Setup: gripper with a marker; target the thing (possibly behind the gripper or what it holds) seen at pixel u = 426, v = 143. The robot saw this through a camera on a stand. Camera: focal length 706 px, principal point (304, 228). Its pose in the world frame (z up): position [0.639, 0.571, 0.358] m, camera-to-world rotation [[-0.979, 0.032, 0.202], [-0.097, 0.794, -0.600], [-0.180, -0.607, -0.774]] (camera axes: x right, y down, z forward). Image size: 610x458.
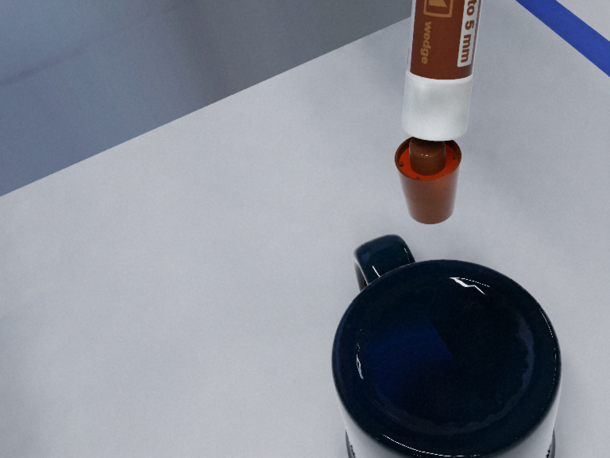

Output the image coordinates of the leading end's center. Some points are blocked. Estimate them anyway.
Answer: (433, 128)

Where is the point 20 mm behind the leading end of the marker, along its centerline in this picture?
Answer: (441, 57)

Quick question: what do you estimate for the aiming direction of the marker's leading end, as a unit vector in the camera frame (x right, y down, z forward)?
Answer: [-0.01, 0.86, 0.51]

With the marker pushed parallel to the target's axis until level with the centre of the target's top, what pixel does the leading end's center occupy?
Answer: (434, 138)

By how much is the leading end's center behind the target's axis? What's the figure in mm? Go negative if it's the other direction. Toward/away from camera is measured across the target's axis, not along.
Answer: +1.5

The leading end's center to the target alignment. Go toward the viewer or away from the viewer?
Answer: Toward

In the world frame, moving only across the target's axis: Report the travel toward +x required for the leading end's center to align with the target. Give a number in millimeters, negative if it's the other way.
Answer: +2.0

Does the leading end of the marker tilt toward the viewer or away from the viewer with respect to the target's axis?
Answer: Toward

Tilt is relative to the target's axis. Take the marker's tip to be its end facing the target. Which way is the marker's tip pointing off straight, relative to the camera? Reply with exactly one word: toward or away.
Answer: toward

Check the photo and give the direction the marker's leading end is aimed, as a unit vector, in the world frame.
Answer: [0.14, 0.38, -0.92]

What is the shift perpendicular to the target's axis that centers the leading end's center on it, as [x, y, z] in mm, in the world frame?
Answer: [2.0, 1.6, 0.0]

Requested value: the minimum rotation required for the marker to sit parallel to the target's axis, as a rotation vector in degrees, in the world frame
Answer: [-22, 8, 0]

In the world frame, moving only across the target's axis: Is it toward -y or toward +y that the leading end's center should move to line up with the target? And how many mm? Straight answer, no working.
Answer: 1.6 mm +y

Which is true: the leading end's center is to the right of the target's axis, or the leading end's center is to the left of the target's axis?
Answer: Right

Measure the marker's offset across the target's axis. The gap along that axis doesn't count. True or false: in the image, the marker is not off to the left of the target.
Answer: True

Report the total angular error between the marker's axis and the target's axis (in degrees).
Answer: 24
